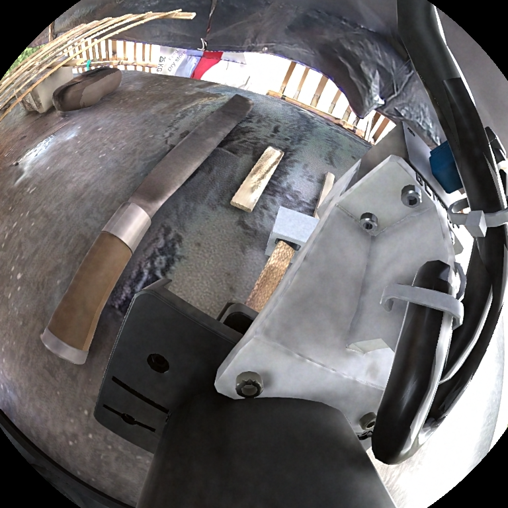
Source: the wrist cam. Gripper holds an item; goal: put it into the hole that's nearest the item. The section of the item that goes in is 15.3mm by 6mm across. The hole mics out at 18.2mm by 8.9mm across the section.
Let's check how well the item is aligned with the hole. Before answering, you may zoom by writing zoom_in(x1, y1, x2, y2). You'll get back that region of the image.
zoom_in(240, 220, 340, 320)
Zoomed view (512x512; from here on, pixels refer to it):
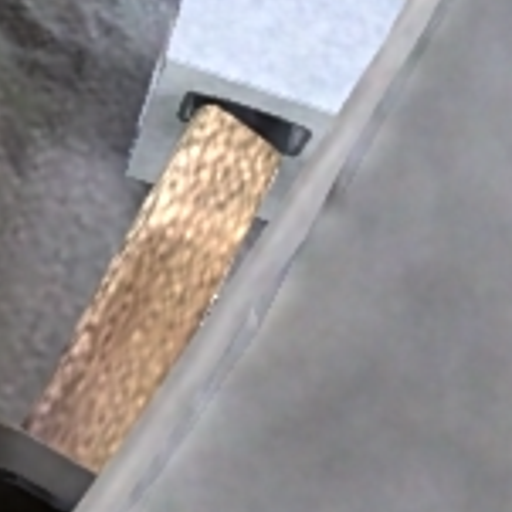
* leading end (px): (240, 133)
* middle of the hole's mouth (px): (244, 123)
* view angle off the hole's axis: 57°
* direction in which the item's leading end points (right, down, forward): [0.47, -0.82, 0.32]
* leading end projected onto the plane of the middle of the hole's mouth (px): (243, 122)
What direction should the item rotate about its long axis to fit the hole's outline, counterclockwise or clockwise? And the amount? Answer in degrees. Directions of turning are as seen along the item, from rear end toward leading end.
counterclockwise, 19°
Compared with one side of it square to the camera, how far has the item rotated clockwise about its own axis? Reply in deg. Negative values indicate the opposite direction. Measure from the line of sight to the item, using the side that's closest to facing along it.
+20
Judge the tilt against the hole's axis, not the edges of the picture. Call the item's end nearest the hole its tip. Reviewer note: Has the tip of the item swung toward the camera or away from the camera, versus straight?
The tip has swung 7° toward the camera.
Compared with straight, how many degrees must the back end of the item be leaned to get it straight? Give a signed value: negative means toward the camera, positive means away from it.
-7°
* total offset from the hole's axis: 0.3 mm
